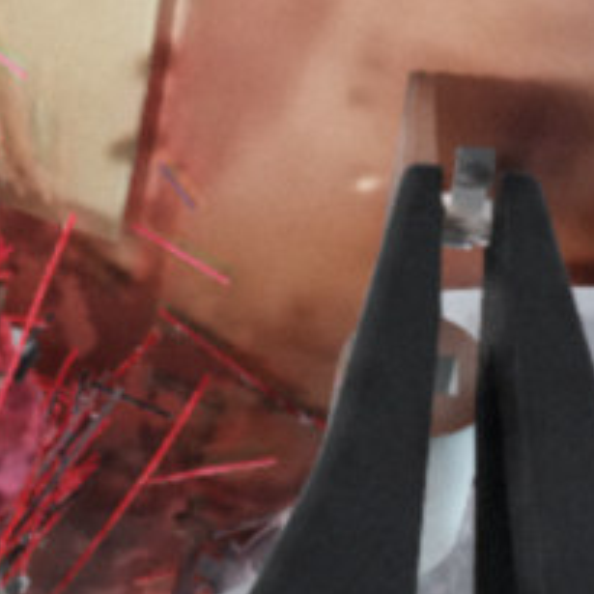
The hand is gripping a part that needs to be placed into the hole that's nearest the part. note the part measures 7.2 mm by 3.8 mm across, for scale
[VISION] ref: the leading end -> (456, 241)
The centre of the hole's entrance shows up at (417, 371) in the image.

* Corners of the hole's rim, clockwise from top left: (379, 348), (456, 356), (457, 395), (377, 386)
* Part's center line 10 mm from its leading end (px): (466, 203)
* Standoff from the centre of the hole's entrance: 20.9 mm
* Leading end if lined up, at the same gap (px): (447, 238)
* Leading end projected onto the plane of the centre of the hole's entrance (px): (426, 374)
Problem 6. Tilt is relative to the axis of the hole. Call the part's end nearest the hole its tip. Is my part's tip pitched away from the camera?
Yes.
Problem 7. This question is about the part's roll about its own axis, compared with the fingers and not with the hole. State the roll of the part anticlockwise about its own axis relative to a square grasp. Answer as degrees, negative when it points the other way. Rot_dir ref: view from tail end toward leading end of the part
-1.4
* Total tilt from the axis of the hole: 23.8°
